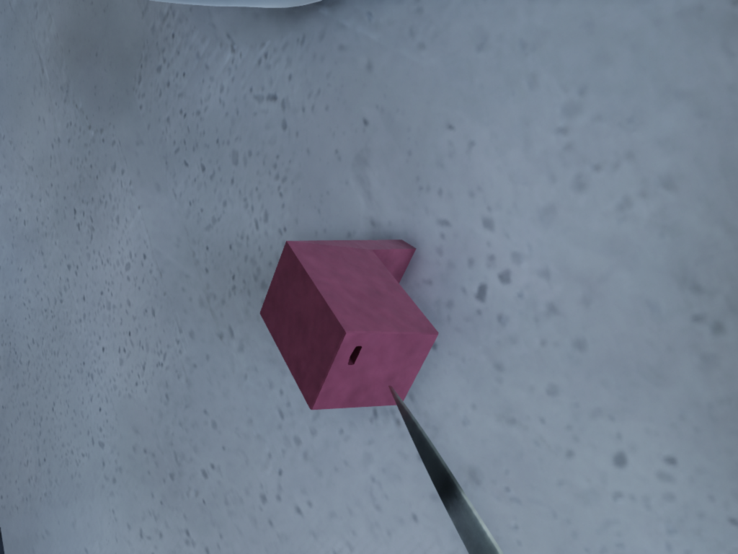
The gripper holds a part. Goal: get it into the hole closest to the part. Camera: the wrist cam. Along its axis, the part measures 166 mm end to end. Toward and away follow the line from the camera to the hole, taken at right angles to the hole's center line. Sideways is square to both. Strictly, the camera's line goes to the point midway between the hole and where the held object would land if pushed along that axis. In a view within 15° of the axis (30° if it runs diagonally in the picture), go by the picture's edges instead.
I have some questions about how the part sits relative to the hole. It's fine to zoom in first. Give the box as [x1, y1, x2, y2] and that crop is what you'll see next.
[310, 340, 470, 500]
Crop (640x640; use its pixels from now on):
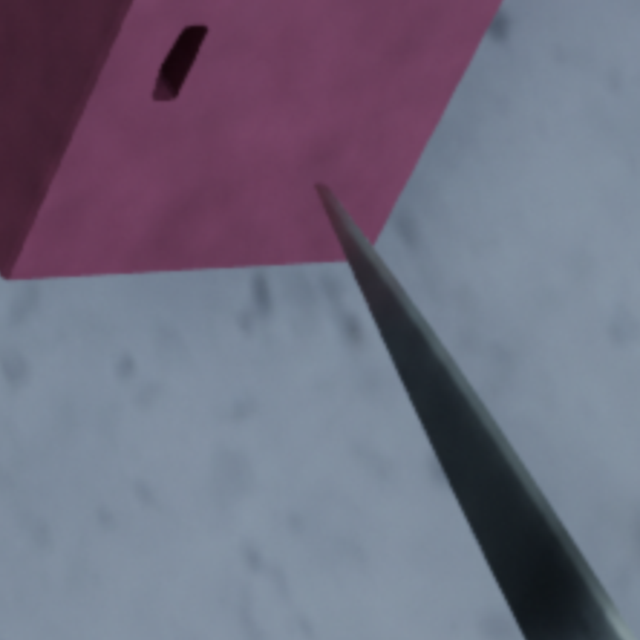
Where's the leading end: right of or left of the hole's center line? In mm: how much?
Right, 2.9 mm
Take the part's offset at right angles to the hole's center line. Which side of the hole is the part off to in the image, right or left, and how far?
Right, 2.9 mm
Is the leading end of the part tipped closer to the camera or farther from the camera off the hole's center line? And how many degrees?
Farther, 2.6°
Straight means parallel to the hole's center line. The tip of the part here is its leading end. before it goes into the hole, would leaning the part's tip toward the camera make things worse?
no
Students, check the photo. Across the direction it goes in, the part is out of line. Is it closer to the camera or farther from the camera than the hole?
Farther
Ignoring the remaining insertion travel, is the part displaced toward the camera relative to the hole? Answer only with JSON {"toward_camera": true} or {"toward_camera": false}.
{"toward_camera": false}
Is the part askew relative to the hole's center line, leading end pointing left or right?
Right
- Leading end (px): x=320, y=183
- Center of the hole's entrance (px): x=177, y=63
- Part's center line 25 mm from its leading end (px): x=523, y=550
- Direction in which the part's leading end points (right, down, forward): [-0.36, -0.58, 0.73]
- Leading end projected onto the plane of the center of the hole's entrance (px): x=262, y=96
